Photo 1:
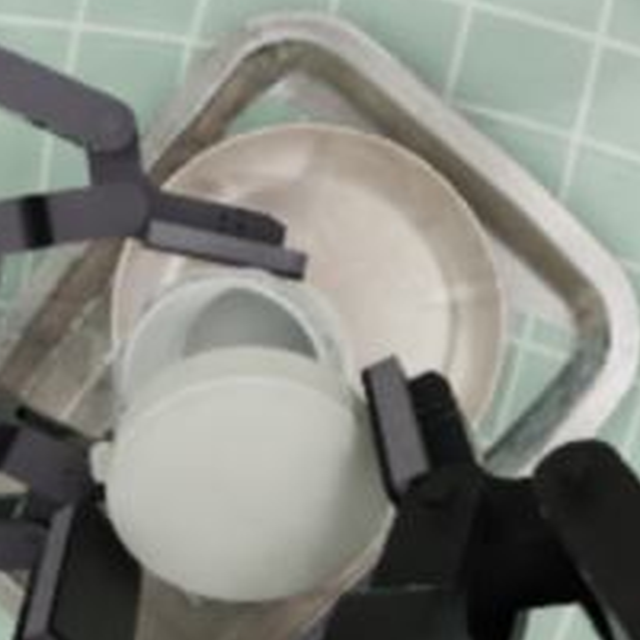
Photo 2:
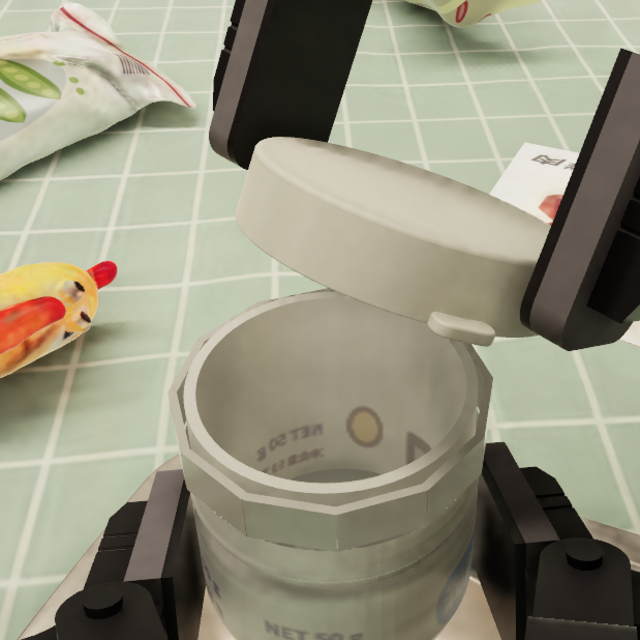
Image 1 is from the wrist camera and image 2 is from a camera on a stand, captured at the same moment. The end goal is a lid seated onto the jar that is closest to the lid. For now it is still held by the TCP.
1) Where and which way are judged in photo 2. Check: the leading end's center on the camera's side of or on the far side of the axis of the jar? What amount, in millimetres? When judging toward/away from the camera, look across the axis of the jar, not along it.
10.2 mm to the far side
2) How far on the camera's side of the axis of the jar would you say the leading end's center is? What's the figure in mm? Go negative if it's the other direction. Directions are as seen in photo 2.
-10.2
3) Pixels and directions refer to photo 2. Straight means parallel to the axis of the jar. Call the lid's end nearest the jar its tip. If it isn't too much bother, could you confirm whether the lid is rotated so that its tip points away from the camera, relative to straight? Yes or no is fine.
No
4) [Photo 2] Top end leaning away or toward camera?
away
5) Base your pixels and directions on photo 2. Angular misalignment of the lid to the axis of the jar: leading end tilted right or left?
Left
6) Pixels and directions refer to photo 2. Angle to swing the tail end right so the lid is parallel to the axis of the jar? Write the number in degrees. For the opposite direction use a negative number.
-18
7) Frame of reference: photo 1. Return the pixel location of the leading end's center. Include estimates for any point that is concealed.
(237, 464)
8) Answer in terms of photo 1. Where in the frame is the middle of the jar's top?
(222, 386)
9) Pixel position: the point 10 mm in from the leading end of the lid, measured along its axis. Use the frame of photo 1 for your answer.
(237, 496)
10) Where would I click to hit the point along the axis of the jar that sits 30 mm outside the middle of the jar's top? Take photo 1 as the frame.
(181, 408)
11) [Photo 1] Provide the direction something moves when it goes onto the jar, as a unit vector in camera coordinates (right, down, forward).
[0.23, -0.24, 0.94]
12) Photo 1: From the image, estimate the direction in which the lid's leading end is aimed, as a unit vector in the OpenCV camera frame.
[0.00, -0.61, 0.79]
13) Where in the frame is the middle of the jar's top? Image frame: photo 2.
(332, 377)
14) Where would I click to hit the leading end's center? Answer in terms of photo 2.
(400, 266)
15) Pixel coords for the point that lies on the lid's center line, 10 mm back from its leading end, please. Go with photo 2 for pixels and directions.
(421, 207)
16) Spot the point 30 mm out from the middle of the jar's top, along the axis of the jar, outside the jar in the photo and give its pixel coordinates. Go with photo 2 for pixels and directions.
(326, 216)
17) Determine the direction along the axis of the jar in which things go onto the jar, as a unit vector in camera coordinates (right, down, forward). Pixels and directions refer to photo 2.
[-0.01, 0.82, 0.57]
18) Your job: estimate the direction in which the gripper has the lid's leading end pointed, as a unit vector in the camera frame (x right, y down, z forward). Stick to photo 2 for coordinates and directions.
[-0.32, 0.92, 0.24]
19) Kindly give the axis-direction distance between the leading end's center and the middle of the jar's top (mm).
13.9
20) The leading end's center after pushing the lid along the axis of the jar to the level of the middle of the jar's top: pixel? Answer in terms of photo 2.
(399, 334)
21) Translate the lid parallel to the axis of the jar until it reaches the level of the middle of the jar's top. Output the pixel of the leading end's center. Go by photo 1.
(252, 450)
